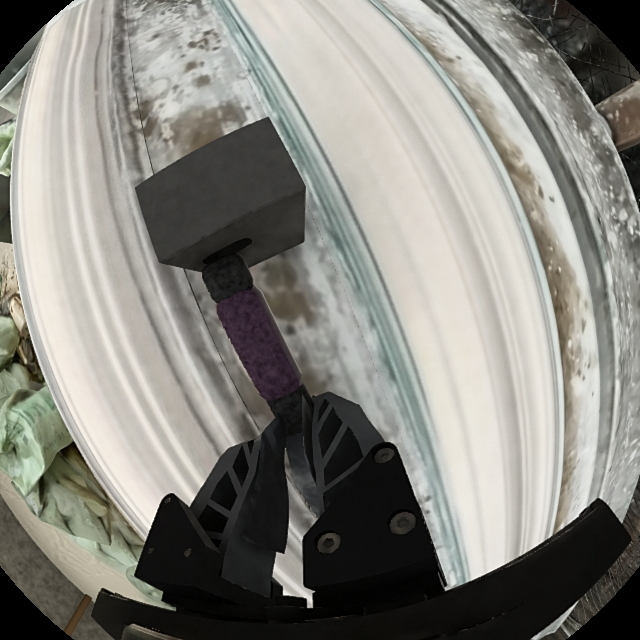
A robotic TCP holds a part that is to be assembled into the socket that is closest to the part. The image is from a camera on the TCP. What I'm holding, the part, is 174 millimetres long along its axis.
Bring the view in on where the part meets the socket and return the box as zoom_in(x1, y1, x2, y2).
zoom_in(110, 180, 360, 430)
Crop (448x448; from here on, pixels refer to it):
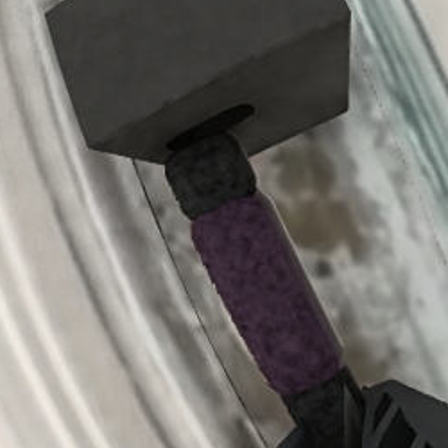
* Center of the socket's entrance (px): (210,128)
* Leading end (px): (195,141)
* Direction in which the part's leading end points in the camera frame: [-0.40, -0.89, -0.22]
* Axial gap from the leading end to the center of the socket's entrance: 0.9 mm
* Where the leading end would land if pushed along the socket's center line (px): (193,138)
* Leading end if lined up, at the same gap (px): (212,131)
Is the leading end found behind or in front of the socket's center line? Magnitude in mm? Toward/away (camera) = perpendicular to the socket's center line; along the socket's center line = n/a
Behind, 1.6 mm
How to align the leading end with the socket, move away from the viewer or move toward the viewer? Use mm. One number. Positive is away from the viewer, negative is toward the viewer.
-1.6
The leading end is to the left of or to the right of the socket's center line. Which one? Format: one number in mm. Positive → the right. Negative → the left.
-4.3
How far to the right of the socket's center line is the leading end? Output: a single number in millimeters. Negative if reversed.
-4.3
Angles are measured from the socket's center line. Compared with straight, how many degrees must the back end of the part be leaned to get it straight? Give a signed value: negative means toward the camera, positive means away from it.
-7°
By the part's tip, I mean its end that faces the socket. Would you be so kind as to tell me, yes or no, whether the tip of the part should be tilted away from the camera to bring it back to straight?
Yes
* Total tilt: 7°
